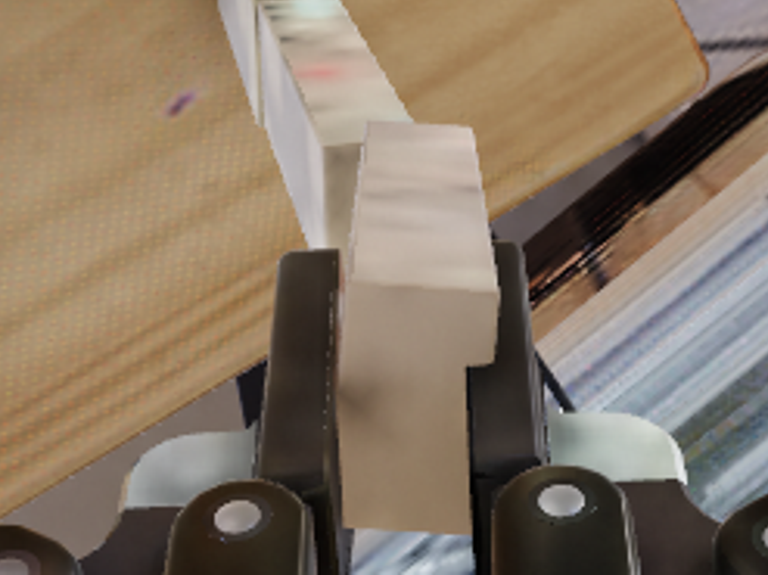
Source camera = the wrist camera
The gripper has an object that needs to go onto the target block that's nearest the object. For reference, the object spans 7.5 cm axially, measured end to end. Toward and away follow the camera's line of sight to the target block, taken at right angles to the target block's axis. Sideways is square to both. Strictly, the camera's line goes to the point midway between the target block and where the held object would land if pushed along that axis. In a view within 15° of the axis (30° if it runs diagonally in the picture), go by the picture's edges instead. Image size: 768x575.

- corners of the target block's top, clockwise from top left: [320, 145], [423, 135], [427, 292], [327, 304]
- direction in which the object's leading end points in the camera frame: [-0.02, -0.12, 0.99]
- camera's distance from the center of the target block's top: 25.3 cm
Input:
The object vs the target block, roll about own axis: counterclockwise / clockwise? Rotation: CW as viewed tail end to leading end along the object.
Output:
clockwise
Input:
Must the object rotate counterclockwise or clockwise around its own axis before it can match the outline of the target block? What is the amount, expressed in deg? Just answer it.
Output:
7° counterclockwise
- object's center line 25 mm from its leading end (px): [414, 259]
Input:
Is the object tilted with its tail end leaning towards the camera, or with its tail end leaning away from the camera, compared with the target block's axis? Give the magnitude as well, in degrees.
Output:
13° towards
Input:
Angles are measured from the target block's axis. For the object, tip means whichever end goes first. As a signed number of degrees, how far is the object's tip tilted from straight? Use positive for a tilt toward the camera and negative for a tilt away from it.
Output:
-13°
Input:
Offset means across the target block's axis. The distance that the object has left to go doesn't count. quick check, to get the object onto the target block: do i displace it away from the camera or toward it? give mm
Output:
away from the camera, 4.2 mm
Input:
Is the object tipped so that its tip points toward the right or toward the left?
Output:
Its tip points toward the right.
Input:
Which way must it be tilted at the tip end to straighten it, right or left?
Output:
left
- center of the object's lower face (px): [412, 209]
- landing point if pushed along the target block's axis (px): [398, 180]
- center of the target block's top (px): [374, 220]
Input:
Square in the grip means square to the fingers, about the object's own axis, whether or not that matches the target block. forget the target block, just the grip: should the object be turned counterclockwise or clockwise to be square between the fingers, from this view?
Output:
counterclockwise
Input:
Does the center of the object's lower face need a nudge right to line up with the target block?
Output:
no
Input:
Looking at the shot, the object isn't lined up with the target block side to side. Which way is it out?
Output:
Right
